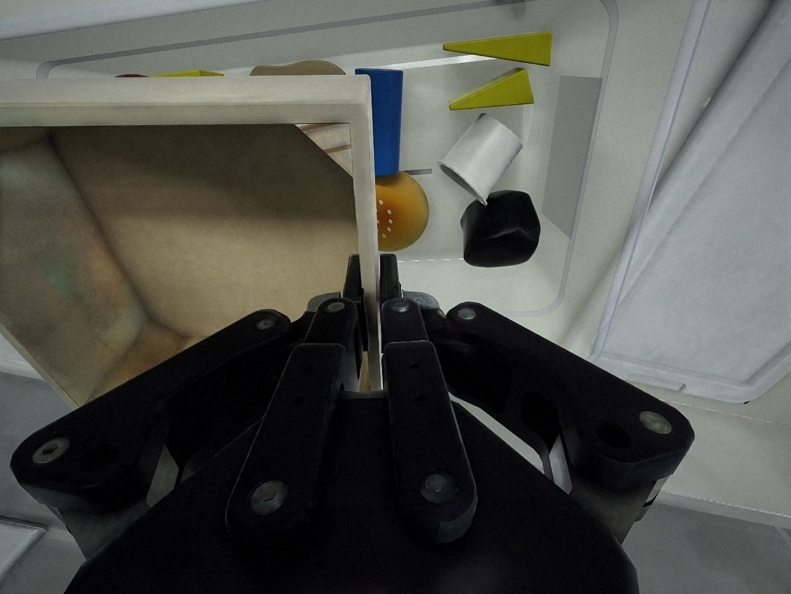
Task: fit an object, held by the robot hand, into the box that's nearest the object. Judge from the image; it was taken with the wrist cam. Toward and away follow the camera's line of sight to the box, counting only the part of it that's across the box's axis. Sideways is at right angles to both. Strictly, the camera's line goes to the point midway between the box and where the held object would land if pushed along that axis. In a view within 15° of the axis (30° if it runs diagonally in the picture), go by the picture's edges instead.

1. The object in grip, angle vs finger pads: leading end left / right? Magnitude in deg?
0 degrees
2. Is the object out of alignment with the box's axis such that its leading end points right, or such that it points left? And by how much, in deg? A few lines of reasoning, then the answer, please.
Leading end at (243, 235)
50 mm back along its center line: (203, 297)
If it were straight, that would be at (181, 291)
The difference has a component of 21.0 px right
At about 2.92 px/mm, that's 21.0 / 2.92 = 7.2 mm
Its tail end leans asin(7.2 / 50) = 8° that way, so its leading end points left
Final answer: 8 degrees left
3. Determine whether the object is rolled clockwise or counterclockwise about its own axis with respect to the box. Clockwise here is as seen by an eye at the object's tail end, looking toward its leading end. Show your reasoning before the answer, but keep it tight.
Across its leading end, its midline runs from (105, 238) to (377, 231)
Matched to the box, that would run from (112, 249) to (376, 220)
So it's rolled about 5° clockwise
Final answer: clockwise
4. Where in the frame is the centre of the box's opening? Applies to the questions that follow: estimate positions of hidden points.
(301, 237)
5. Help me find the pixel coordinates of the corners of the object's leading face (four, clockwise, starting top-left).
(13, 78), (371, 74), (381, 329), (162, 337)
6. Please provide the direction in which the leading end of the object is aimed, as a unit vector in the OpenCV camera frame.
[-0.04, -0.61, 0.79]
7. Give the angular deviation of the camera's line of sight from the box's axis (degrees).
32
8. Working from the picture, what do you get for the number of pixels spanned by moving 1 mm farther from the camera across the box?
1.6
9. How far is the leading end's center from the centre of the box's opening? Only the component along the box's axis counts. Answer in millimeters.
14.0 mm
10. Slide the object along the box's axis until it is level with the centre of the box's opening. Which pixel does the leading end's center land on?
(255, 223)
